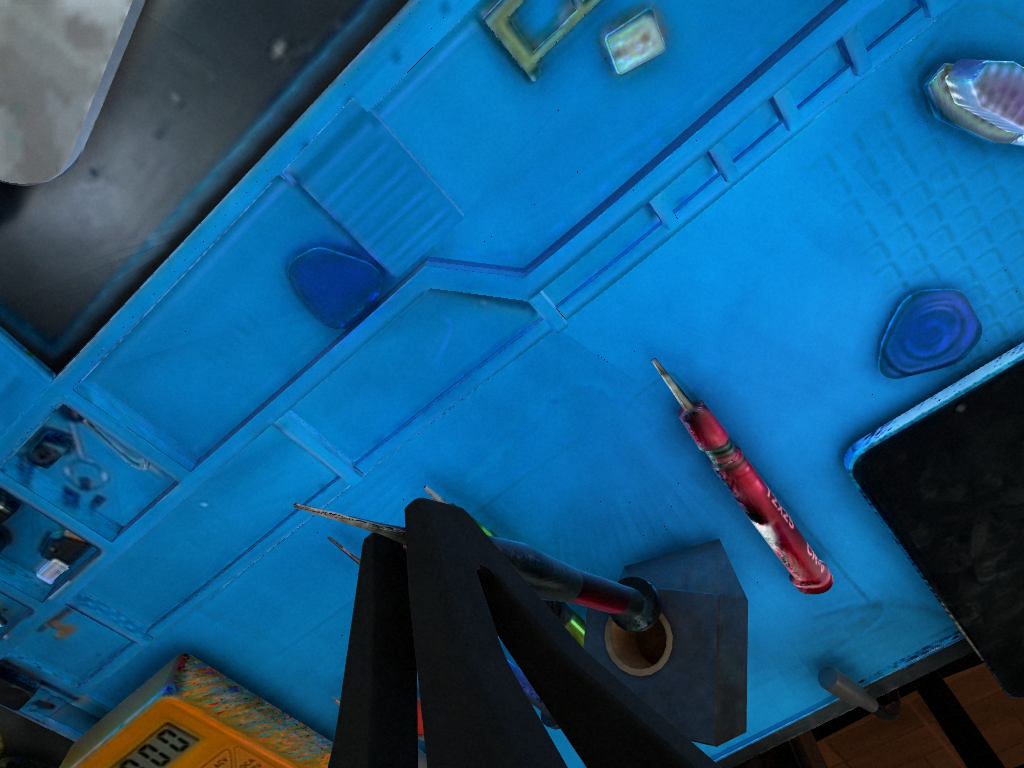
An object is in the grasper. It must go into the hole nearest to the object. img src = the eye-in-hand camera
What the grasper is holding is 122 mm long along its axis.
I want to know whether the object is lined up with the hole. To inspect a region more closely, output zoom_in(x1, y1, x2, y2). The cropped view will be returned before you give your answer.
zoom_in(510, 460, 750, 700)
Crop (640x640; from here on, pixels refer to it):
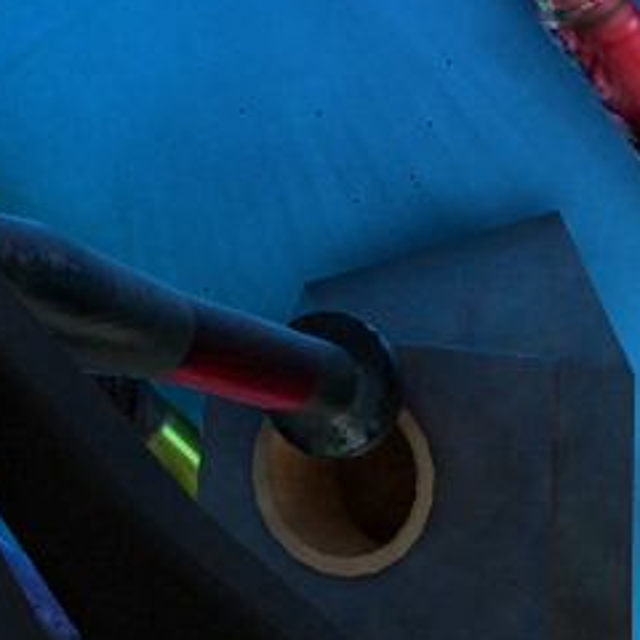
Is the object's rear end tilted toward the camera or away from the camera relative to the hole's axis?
Away
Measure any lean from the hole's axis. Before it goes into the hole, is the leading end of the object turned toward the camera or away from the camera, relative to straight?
toward
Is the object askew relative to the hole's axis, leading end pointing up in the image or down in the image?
Down
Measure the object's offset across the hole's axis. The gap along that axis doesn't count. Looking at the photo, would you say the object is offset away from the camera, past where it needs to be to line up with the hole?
No
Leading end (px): (343, 387)
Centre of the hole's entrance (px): (340, 472)
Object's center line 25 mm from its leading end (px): (236, 356)
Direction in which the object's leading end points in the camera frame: [0.55, 0.37, 0.75]
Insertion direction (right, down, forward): [0.51, 0.31, 0.80]
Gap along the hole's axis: 3 mm
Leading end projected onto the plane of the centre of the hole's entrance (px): (352, 388)
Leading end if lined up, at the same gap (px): (330, 472)
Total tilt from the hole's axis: 5 deg
